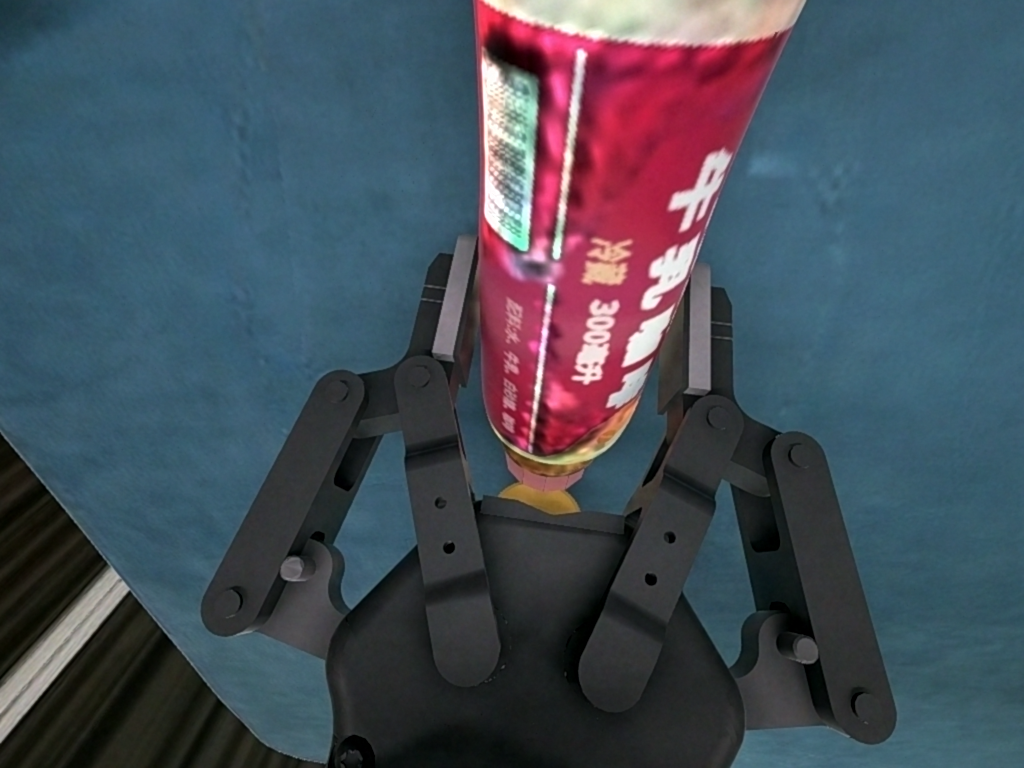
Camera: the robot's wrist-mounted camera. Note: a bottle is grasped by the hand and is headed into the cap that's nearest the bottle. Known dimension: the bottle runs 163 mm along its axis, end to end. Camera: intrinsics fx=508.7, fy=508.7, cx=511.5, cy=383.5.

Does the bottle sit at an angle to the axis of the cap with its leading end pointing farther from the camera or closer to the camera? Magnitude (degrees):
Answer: 15 degrees farther

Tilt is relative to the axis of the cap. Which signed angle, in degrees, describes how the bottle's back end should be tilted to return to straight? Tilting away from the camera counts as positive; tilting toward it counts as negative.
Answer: +15°

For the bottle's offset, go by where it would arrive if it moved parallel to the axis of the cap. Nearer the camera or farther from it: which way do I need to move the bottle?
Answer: Nearer the camera.

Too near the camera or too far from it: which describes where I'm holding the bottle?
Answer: Too far from it.

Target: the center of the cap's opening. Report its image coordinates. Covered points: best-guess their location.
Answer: (537,512)

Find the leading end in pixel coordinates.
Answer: (545,455)

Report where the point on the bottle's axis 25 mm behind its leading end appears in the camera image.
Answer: (552,418)

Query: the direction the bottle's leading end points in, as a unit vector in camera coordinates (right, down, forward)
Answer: [-0.05, 0.64, 0.77]

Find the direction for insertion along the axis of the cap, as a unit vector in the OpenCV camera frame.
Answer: [-0.07, 0.82, 0.57]

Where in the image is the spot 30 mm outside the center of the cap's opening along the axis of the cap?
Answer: (544,460)

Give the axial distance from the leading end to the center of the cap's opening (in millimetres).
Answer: 29.8

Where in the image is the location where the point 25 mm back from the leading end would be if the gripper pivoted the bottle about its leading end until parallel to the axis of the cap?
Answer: (553,405)

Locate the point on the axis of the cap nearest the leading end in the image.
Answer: (544,461)

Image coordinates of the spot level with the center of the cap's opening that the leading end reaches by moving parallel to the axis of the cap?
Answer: (538,506)
